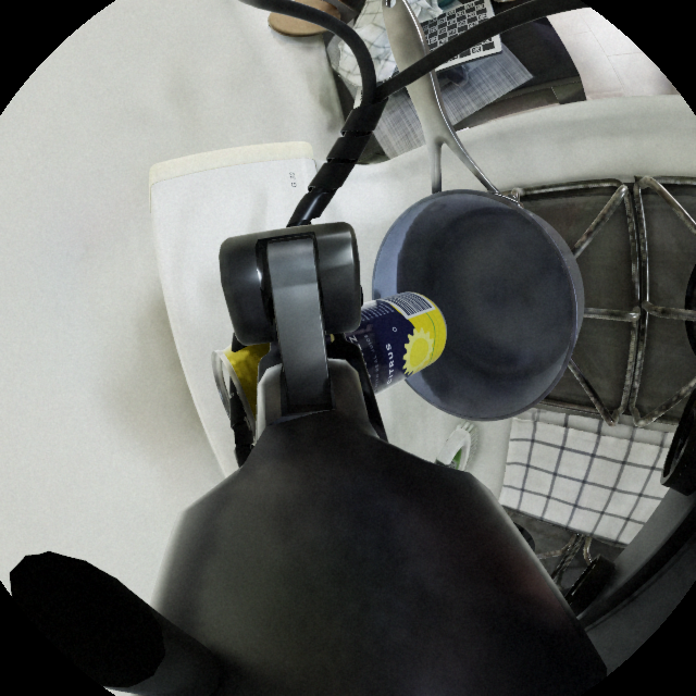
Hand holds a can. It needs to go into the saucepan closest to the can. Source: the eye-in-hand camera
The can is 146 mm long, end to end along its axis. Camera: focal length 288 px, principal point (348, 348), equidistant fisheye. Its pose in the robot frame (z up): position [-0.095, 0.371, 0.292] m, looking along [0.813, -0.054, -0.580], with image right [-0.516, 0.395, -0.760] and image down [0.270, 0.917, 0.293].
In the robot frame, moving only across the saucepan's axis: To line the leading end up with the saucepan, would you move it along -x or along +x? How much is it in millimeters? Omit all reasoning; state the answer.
34 mm -x
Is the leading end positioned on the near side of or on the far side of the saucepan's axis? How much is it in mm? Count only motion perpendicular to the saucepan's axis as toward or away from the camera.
34 mm to the far side
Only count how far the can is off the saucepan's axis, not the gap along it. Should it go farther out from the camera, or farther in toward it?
Farther in toward the camera, 34 mm.
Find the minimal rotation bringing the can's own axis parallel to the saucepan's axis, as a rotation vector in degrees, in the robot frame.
[0, 0, 0]
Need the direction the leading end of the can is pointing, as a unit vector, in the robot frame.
[-0.01, 0.00, -1.00]
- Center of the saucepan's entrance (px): (456, 312)
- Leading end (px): (420, 326)
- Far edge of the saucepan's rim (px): (384, 342)
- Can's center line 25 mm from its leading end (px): (399, 335)
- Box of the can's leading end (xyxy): [395, 294, 447, 357]
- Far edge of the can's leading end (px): (398, 335)
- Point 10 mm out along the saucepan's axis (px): (449, 315)
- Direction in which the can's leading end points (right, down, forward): [0.76, -0.29, 0.58]
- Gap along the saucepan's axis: 1 mm
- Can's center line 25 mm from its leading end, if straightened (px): (399, 335)
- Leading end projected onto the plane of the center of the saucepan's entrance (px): (421, 326)
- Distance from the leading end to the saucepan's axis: 34 mm
